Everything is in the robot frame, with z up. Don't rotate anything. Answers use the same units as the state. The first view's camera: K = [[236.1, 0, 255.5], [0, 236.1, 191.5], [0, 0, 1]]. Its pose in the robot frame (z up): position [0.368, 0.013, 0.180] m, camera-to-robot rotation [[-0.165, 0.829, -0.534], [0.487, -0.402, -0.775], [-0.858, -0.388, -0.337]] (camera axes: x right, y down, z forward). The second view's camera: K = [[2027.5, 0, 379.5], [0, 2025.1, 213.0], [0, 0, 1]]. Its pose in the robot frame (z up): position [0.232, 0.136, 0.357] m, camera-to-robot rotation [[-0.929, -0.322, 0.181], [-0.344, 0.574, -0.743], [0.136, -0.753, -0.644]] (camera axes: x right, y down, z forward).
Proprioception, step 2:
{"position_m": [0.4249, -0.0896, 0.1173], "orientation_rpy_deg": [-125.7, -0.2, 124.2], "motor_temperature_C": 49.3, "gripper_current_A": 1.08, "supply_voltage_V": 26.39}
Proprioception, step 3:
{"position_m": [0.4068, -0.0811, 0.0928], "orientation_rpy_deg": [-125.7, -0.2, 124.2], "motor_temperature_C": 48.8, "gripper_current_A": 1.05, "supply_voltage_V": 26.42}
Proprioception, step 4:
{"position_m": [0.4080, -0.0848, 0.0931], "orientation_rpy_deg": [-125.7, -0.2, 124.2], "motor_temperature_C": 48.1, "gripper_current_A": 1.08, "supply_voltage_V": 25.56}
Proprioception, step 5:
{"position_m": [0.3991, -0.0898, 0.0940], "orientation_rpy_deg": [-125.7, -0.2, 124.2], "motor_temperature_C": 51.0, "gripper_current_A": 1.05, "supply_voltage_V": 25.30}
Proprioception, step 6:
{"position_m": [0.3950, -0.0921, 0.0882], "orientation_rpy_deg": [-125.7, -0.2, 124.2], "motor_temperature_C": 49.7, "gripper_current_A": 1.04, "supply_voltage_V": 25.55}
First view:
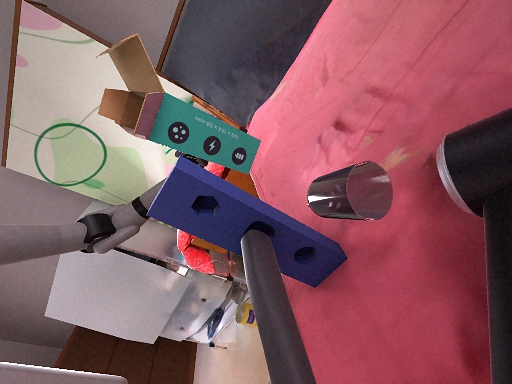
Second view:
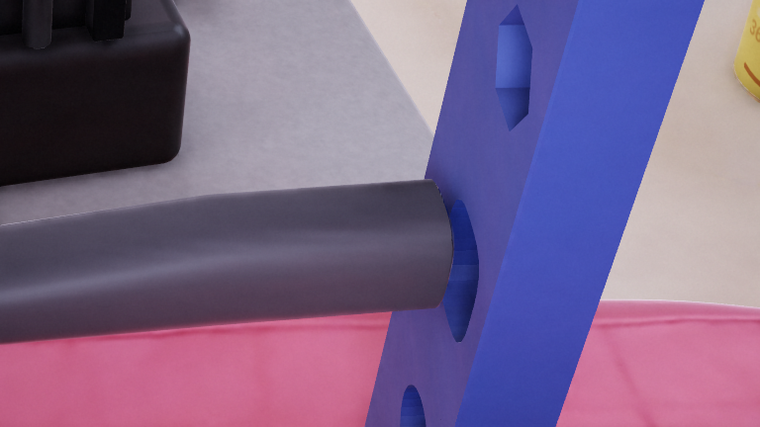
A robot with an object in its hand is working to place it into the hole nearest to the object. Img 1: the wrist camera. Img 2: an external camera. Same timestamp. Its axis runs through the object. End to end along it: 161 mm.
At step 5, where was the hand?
[0.3991, -0.0898, 0.0940]
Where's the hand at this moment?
[0.3950, -0.0921, 0.0882]
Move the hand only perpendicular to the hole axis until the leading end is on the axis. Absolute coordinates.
[0.3918, -0.0869, 0.0862]
